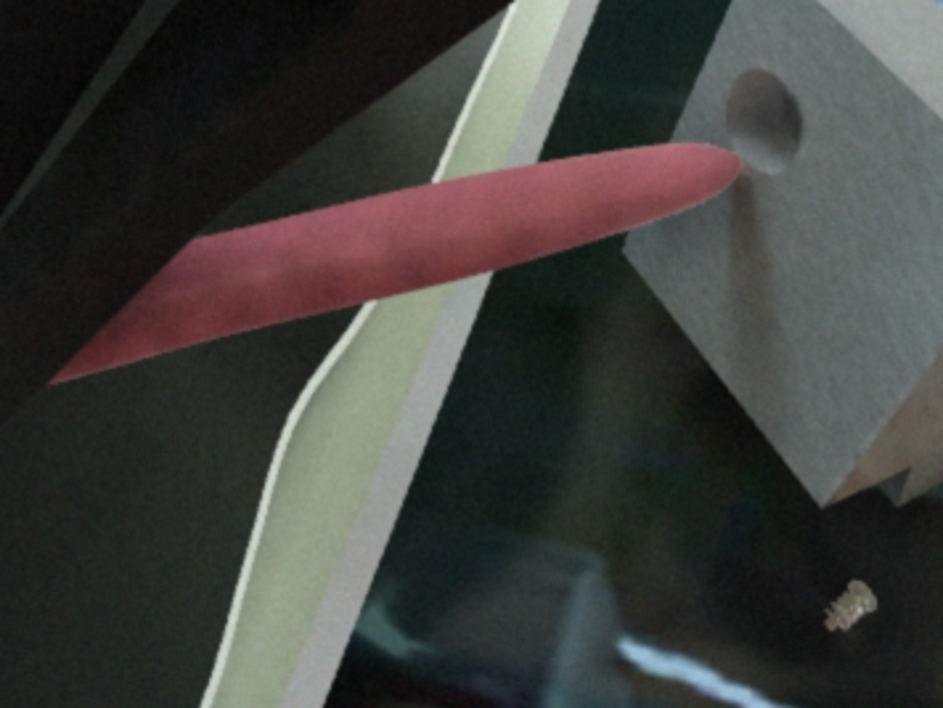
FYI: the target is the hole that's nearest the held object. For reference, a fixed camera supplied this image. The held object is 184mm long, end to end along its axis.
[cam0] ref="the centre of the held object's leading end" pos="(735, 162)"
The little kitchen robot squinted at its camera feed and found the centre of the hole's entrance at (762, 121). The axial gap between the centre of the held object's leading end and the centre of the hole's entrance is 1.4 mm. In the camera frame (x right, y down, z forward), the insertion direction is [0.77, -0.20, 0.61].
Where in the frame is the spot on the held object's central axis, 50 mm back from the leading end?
(403, 243)

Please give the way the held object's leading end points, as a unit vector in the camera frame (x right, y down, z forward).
[0.79, -0.23, 0.57]

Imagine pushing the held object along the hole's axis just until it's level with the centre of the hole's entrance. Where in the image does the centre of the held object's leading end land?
(742, 161)

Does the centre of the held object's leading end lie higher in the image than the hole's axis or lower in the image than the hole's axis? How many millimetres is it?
lower, 4.8 mm

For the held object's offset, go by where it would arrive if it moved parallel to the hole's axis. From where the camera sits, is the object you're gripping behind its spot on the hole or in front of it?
Behind

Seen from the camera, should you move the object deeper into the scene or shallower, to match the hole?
Shallower

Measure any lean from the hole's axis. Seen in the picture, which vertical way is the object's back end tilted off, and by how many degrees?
Down, 2°

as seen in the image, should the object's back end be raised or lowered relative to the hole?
it should be raised.

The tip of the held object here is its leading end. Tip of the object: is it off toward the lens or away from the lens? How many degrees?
Toward the lens, 2°

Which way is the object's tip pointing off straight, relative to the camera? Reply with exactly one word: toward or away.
toward
